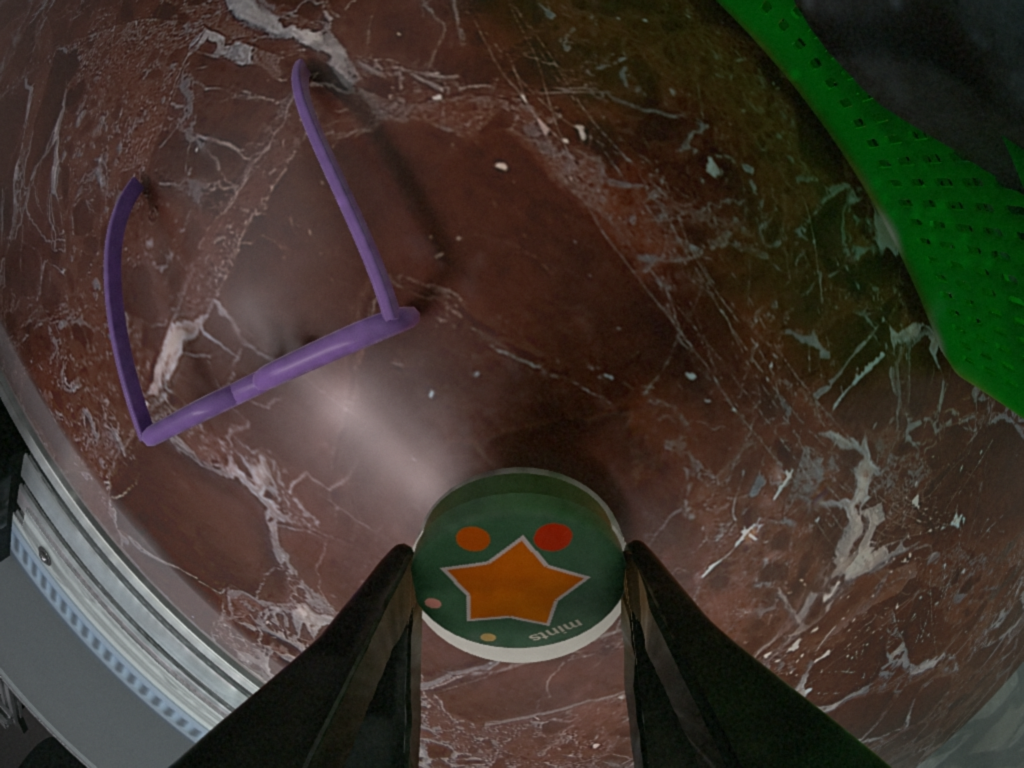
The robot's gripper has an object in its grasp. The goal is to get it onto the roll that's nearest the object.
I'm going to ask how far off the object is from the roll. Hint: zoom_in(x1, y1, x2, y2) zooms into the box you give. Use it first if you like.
zoom_in(190, 90, 810, 710)
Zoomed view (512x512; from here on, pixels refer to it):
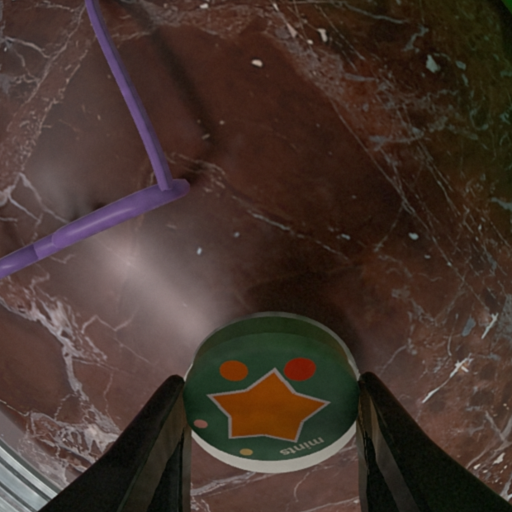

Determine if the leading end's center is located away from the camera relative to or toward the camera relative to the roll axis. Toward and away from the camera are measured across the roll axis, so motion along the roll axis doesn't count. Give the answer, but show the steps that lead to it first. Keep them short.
Leading end at [270, 376], roll at [272, 411]
Gap along the axis ≈ 22.8 mm
Pushed straight on, it lands at [271, 341]
Its miss has a component of 69.7 px toward the camera
Scale that way ≈ 2.25 px/mm
Offset = 69.7 / 2.25 = 31.0 mm
=> toward

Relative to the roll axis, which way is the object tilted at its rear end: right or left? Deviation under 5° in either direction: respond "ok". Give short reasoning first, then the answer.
Leading end at [270, 376]
10 mm back along its center line: [271, 402]
If it were straight, that would be at [270, 396]
The difference has a component of 0.6 px right
At about 3.7 px/mm, that's 0.6 / 3.7 = 0.2 mm
Its rear end leans asin(0.2 / 10) = 1° that way, so its leading end points left
=> ok

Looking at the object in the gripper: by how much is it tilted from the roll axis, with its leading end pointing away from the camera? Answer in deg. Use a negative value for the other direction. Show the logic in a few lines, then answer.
If it were straight, the object would be seen about 33° from end-on
It's seen about 45° from end-on
Its rear end leans 45 - 33 = 12° away from the camera, so its leading end points toward the camera
=> -12

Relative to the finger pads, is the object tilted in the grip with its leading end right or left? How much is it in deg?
0°

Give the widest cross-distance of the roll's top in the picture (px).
185 px

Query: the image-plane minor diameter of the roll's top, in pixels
144 px

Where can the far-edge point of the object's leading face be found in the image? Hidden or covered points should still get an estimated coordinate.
[270, 424]

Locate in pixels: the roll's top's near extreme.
[272, 328]

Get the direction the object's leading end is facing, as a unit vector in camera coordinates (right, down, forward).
[0.00, -0.42, 0.91]

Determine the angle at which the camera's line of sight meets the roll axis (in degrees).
38°

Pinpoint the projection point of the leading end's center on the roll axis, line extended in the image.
[272, 451]
